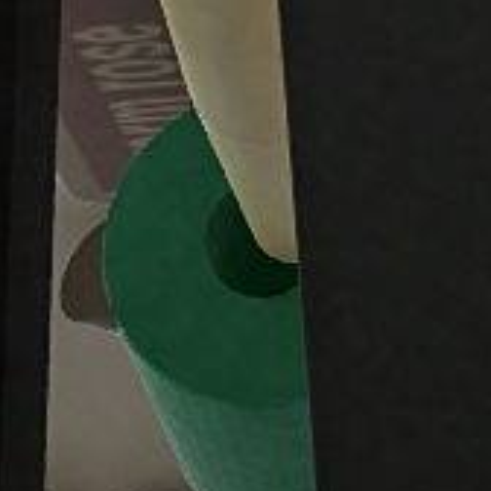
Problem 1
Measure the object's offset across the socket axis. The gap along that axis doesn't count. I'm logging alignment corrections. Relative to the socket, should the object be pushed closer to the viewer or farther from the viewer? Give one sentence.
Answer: It should be pushed farther from the viewer.
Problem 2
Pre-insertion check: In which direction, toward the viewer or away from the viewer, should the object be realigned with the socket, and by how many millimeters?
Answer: Away from the viewer, 7 mm
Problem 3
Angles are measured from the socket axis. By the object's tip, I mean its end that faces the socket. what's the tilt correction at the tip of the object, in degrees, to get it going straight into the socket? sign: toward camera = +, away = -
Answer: +4.5°
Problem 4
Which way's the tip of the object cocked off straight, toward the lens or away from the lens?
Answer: Away
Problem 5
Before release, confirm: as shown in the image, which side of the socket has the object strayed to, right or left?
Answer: Right
